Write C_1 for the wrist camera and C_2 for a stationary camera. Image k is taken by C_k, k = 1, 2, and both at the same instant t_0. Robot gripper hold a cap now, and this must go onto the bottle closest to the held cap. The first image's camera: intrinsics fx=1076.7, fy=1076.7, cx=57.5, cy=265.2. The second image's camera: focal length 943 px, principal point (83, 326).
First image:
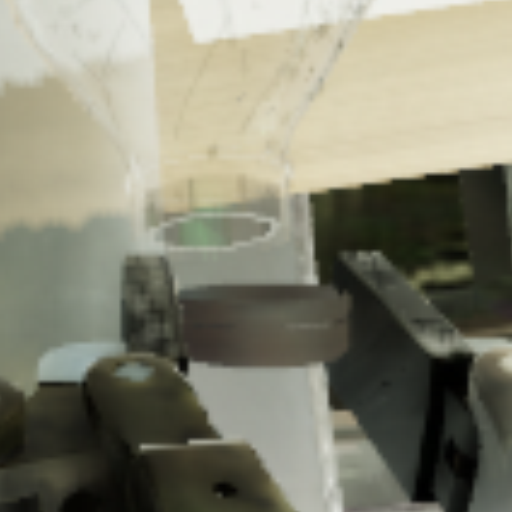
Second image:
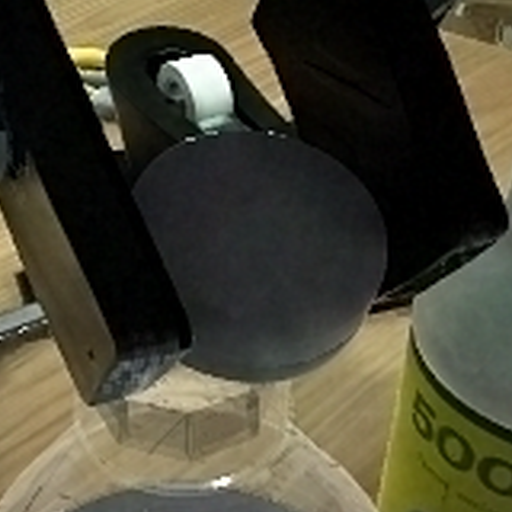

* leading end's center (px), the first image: (258, 292)
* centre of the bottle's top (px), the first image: (211, 233)
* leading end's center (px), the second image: (240, 276)
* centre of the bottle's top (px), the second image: (181, 354)
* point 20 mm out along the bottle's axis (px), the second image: (180, 200)
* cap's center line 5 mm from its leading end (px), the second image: (250, 247)
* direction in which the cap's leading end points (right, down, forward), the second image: [-0.04, 0.53, 0.85]
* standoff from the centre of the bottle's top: 9.2 mm
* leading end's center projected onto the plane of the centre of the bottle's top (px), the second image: (238, 342)
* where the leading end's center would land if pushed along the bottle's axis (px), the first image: (253, 233)
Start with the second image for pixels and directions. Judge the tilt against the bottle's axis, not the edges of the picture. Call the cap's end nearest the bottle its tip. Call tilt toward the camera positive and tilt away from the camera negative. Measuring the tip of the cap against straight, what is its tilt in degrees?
-18°
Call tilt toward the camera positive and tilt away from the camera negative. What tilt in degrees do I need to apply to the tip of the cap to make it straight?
+18°
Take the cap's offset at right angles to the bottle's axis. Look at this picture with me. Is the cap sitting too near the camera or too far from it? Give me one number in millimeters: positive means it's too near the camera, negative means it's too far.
-2.2 mm
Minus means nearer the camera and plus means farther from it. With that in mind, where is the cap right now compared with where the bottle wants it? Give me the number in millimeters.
+2.2 mm
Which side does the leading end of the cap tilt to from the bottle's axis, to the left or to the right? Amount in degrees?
9° left
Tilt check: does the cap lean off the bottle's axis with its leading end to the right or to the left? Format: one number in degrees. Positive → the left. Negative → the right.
9
